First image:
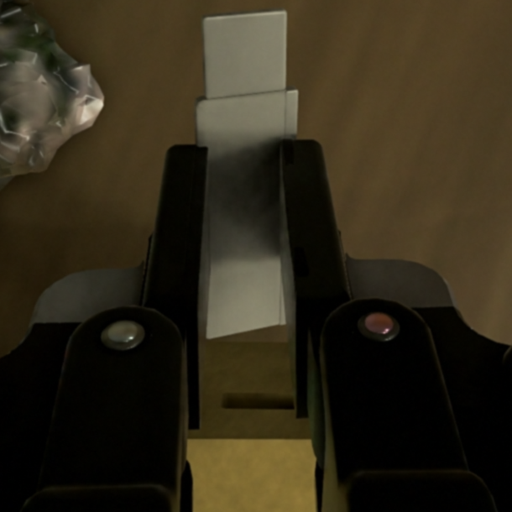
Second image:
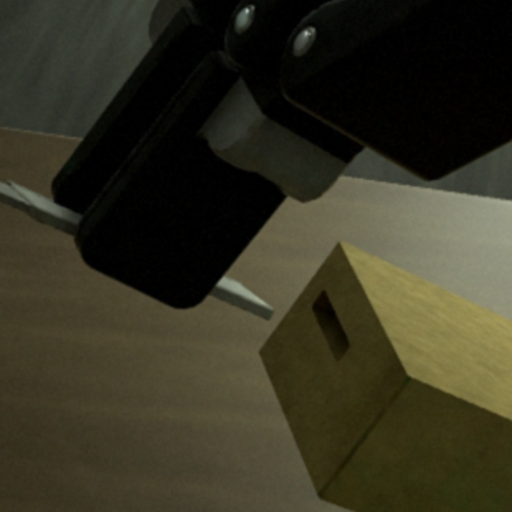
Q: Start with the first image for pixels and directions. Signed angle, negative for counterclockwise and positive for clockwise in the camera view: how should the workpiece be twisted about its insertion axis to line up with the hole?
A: 17.2°
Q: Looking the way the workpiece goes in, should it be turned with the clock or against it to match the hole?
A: With it
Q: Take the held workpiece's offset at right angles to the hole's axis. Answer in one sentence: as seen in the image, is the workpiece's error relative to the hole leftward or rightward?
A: Its error is leftward.
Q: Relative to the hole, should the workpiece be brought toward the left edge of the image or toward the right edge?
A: It should be brought toward the right edge.
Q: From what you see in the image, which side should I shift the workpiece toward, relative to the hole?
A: The right
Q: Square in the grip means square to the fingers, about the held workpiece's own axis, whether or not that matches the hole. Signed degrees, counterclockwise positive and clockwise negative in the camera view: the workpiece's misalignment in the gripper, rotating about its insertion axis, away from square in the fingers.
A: 15.7°
